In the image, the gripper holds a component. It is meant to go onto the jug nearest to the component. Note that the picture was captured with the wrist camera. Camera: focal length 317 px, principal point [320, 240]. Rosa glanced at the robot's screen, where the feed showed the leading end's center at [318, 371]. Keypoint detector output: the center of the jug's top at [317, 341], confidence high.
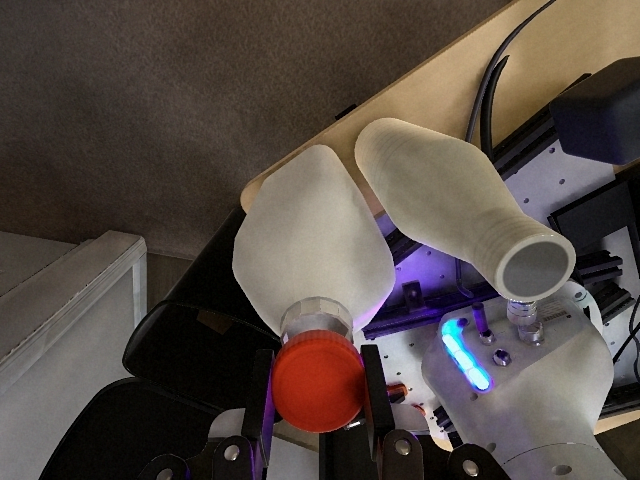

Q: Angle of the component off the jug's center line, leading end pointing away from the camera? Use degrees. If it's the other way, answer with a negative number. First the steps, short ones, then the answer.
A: If it were straight, the component would be seen about 48° from end-on
It's seen about 28° from end-on
Its back end leans 48 - 28 = 20° toward the camera, so its leading end points away from the camera
Answer: 20

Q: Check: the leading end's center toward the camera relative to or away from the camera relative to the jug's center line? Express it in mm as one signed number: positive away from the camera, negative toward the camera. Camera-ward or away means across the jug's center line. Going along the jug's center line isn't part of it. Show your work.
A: Leading end at [318, 371], jug at [317, 341]
Gap along the axis ≈ 11.5 mm
Pushed straight on, it lands at [318, 352]
Its miss has a component of 11.2 px away from the camera
Scale that way ≈ 1.63 px/mm
Offset = 11.2 / 1.63 = 6.9 mm
Answer: 6.9
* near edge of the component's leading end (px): [317, 328]
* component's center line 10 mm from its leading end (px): [318, 384]
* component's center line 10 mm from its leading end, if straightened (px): [319, 391]
